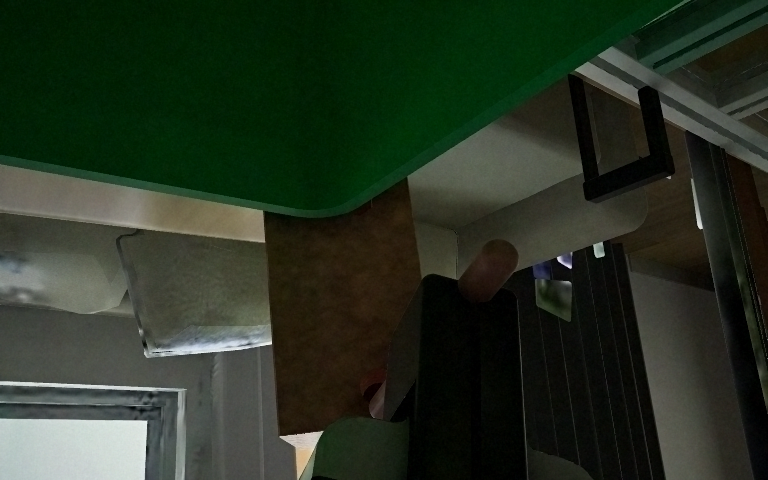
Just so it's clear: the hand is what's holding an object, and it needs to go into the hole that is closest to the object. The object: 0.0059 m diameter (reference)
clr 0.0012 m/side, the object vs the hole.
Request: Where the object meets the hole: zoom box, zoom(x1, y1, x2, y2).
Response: zoom(300, 310, 470, 480)
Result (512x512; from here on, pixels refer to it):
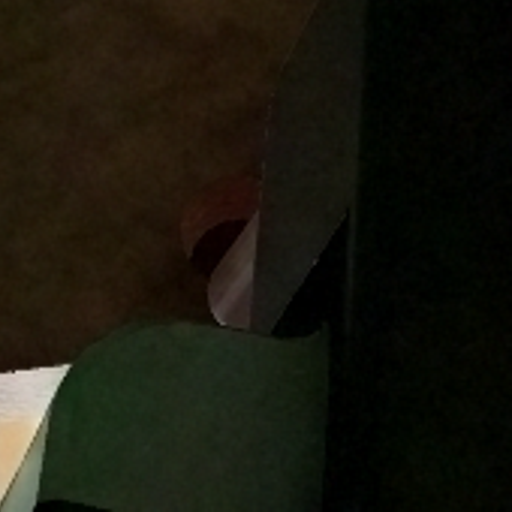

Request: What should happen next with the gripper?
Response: Tilt the object's rear end 16 deg left and 14 deg down in the image, pivoting on its leading end. Shift the object 5.5 mm up in the image. Then slide it straight in.
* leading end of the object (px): (240, 303)
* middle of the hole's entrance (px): (237, 230)
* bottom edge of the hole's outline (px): (237, 288)
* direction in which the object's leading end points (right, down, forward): [-0.28, 0.54, 0.79]
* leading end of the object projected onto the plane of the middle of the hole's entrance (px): (240, 306)
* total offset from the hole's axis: 5.5 mm
